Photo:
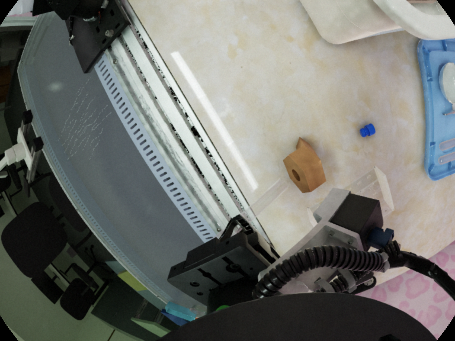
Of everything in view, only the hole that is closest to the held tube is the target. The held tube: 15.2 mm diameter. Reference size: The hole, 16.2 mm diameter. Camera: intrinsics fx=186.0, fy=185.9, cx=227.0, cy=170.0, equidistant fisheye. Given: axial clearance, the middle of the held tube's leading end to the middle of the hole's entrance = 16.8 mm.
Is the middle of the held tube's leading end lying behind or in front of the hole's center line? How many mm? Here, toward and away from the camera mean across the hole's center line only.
Can't tell exactly from this view: probably between 9 mm in front and 6 mm behind. A closer look or another angle would help.

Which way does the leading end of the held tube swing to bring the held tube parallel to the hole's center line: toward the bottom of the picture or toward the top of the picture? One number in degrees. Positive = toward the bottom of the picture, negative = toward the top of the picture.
11

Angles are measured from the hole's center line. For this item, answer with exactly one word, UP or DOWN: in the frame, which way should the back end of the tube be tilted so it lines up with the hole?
UP

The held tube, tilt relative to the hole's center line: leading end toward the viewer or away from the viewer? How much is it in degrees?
Away, 1°

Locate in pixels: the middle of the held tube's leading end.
(284, 182)

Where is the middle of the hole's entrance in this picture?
(296, 175)

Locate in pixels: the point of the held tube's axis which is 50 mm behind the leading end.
(252, 211)

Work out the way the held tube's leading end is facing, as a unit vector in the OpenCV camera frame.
[0.75, -0.65, 0.08]

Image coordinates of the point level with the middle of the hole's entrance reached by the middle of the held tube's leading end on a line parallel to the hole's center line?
(295, 175)
